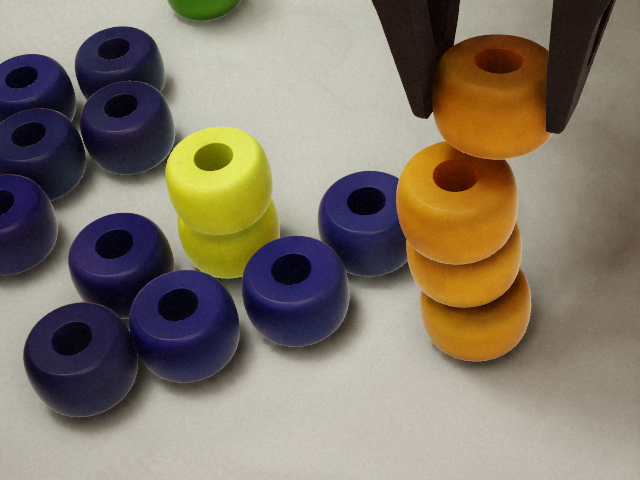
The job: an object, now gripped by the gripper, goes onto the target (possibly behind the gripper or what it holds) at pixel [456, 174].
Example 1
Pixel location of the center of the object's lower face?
[494, 130]
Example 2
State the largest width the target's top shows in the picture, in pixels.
109 px
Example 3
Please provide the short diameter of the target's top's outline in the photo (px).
77 px
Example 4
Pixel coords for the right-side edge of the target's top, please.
[511, 173]
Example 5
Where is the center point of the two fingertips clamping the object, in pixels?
[493, 113]
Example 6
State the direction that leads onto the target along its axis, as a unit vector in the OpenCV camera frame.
[0.11, 0.66, 0.75]
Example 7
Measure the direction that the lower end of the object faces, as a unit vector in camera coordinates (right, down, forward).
[0.04, 0.77, 0.64]
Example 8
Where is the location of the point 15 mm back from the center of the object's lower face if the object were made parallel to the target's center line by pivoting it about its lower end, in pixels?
[494, 80]
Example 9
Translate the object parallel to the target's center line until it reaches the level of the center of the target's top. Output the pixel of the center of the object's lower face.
[494, 156]
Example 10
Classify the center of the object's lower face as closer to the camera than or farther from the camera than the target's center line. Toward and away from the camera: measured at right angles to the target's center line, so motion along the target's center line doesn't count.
Farther
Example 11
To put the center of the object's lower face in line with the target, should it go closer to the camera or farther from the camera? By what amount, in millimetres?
Closer, 5.6 mm
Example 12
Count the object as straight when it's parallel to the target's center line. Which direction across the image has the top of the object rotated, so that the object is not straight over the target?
Right
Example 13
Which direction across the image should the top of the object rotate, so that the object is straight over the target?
Left
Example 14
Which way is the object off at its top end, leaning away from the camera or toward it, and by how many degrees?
Away from the camera, 9°
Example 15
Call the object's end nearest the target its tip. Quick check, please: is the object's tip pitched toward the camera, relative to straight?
Yes
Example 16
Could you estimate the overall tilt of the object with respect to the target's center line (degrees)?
10°
